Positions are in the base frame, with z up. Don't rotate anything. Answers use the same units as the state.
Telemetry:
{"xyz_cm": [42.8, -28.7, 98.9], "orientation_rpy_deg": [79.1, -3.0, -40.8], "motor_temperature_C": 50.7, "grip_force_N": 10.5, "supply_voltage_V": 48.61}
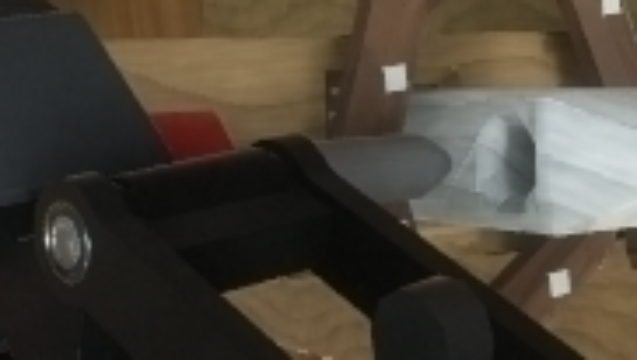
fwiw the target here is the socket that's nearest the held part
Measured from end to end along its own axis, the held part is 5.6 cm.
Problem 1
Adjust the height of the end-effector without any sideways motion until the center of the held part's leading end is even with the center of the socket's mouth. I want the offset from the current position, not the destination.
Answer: [0.0, 0.0, -0.3]
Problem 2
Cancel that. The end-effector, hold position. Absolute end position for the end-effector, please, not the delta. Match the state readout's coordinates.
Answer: [42.8, -28.7, 98.9]
